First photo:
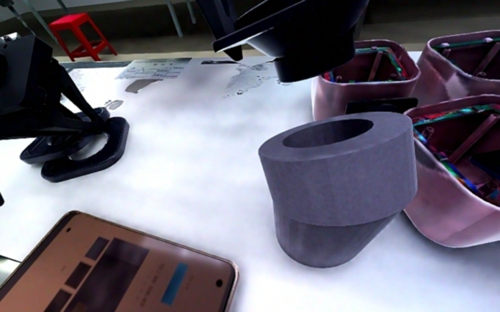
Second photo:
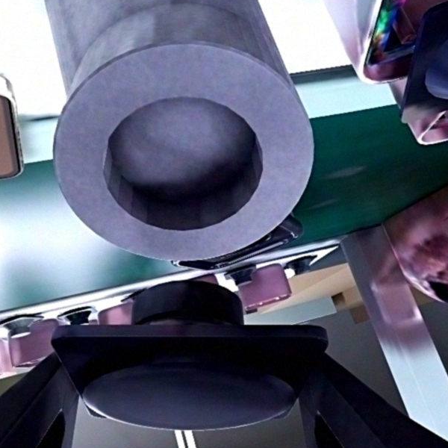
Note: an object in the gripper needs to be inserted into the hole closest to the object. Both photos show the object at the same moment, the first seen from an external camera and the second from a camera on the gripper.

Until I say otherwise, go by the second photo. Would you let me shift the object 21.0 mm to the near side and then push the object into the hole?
No. Tilt the object's rear end 12.0° to the near side, pivoting on its leading end. Then make that move, and slide it straight in.
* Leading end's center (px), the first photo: (314,69)
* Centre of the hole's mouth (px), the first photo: (324,132)
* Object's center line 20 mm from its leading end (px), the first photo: (302,8)
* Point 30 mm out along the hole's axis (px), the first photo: (311,71)
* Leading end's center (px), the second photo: (187,306)
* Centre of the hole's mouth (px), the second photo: (182,170)
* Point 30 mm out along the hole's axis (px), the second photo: (184,245)
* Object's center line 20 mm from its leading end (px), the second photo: (187,385)
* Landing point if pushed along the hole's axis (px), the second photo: (184,228)
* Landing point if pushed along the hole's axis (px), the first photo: (329,143)
